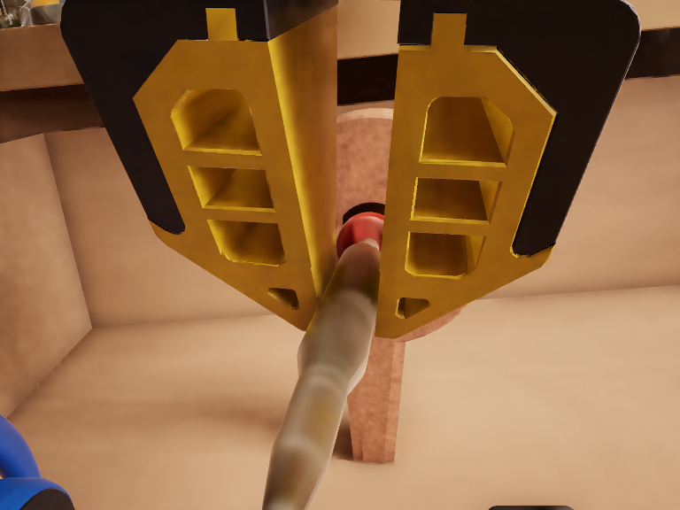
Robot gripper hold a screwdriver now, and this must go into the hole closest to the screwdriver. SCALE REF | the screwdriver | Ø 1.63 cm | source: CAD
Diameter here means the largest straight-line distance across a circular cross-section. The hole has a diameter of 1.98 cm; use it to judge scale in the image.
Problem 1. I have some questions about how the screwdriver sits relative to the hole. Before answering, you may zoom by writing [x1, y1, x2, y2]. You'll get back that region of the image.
[270, 160, 480, 370]
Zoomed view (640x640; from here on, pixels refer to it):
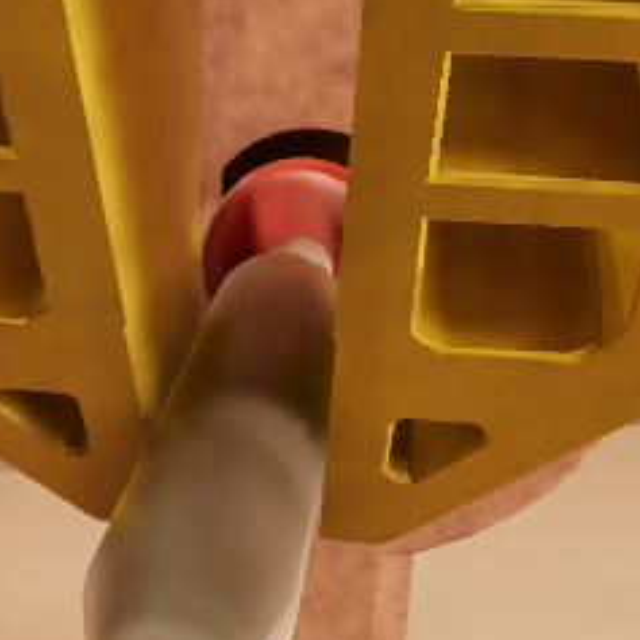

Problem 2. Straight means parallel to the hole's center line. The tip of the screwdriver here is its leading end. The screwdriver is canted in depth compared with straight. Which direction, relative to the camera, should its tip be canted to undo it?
Toward the camera

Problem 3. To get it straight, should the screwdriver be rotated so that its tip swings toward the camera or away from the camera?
Toward the camera

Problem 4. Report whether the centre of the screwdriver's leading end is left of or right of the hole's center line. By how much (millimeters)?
left, 0.4 mm

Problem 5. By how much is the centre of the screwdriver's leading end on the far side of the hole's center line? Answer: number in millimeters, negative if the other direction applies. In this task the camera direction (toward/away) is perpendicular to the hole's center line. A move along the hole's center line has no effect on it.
-0.3

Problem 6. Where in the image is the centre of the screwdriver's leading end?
(304, 249)

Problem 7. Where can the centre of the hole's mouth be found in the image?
(311, 237)

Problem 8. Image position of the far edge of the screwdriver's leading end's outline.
(279, 337)

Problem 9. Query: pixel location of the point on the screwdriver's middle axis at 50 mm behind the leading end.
(235, 461)

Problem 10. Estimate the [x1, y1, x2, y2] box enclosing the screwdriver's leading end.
[209, 155, 399, 339]

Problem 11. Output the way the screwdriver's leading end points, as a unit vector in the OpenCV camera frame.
[0.13, -0.27, 0.95]

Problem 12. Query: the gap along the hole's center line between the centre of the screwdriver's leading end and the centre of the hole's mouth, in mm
4.5 mm

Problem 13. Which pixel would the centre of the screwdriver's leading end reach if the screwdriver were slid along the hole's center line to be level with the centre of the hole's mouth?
(308, 233)

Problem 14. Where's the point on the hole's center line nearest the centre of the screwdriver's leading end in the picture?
(307, 253)

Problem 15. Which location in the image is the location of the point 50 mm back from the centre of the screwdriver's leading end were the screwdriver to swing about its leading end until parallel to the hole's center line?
(231, 512)
